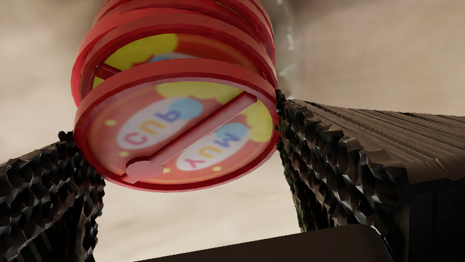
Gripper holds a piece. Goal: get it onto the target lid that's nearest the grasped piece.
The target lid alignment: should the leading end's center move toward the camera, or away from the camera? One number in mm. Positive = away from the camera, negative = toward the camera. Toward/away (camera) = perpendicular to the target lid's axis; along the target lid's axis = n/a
0.0

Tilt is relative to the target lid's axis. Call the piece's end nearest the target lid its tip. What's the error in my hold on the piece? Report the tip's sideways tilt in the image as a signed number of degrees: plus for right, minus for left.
-5°

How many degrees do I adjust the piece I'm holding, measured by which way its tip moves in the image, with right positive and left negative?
5°

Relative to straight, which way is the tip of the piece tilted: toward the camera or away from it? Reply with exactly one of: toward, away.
toward

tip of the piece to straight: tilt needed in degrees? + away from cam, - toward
+6°

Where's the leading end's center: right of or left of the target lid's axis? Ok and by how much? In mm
right, 0.4 mm
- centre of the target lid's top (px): (180, 106)
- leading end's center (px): (182, 129)
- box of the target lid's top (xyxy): [78, 25, 279, 164]
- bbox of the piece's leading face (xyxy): [73, 58, 282, 180]
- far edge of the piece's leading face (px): (180, 179)
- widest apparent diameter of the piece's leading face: 210 px
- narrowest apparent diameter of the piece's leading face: 121 px
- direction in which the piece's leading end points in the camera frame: [-0.13, -0.82, 0.56]
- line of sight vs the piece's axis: 55 degrees
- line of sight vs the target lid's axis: 47 degrees
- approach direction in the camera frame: [-0.05, -0.76, 0.64]

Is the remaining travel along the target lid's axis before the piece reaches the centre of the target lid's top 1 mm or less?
no
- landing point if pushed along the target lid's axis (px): (182, 106)
